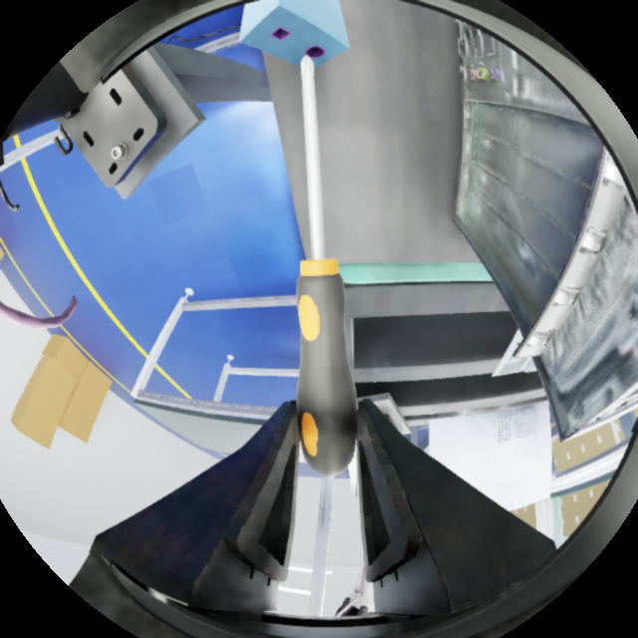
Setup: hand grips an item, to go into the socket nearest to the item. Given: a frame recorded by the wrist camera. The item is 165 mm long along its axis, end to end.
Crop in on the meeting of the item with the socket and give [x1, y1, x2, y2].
[260, 20, 360, 120]
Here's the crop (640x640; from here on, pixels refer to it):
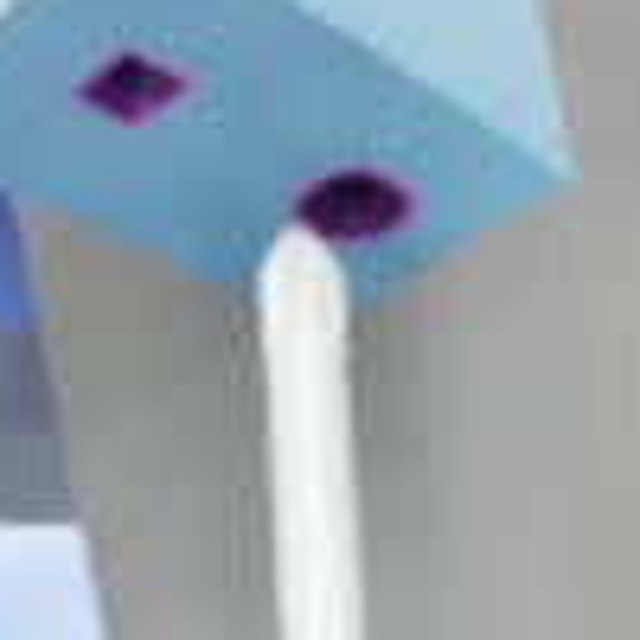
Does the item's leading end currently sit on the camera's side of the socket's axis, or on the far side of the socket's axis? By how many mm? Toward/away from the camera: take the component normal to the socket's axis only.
0 mm
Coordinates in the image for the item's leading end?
(297, 234)
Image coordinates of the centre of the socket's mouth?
(353, 207)
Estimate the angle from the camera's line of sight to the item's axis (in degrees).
44.6
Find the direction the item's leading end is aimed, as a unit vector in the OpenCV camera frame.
[-0.06, -0.97, -0.25]
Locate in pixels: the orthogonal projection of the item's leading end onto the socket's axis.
(355, 228)
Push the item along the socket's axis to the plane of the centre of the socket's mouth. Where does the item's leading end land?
(296, 214)
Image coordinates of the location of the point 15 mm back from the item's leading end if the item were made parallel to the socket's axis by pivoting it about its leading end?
(310, 402)
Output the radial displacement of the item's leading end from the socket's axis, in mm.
3
